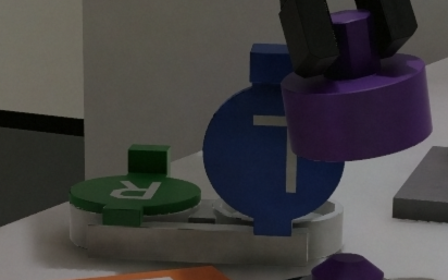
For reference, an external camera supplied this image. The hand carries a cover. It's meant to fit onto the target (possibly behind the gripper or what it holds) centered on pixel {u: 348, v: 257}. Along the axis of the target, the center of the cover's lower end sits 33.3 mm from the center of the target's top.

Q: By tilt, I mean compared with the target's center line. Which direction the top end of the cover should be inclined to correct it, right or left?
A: It should be inclined to the right.

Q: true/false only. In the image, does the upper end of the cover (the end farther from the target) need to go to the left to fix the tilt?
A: false

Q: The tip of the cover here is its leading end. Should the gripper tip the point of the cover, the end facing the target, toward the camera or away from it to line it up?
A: Toward the camera
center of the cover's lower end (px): (361, 138)
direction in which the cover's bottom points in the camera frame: [0.15, 0.92, 0.36]
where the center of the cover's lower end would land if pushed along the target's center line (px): (356, 258)
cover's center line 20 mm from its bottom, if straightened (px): (364, 62)
